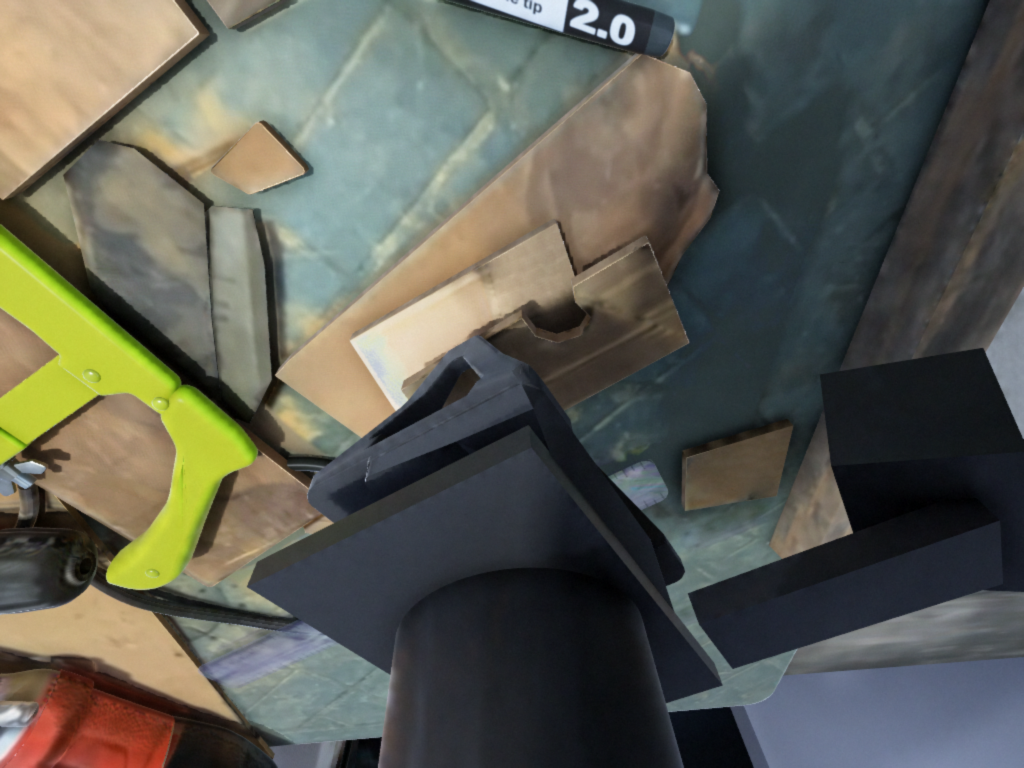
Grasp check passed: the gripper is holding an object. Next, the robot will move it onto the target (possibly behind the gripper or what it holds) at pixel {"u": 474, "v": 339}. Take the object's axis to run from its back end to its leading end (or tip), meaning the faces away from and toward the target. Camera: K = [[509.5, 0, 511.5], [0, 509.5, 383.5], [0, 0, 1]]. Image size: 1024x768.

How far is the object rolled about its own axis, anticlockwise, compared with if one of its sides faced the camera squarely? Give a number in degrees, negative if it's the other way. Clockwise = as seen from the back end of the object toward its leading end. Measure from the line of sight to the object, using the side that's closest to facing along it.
17
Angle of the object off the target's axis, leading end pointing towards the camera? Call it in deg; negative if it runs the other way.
0
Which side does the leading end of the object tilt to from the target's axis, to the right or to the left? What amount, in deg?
Left, 1 deg
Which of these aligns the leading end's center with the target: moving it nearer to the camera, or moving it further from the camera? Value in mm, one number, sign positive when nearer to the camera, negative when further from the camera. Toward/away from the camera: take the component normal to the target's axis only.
3
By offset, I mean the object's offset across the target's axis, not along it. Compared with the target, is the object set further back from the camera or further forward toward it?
Further back
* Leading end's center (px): x=541, y=359
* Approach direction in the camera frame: [-0.07, -0.55, 0.83]
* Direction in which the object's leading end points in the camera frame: [-0.09, -0.55, 0.83]
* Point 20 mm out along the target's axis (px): x=475, y=364
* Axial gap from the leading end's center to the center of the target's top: 17 mm
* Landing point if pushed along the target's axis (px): x=536, y=338
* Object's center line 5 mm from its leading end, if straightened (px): x=542, y=365
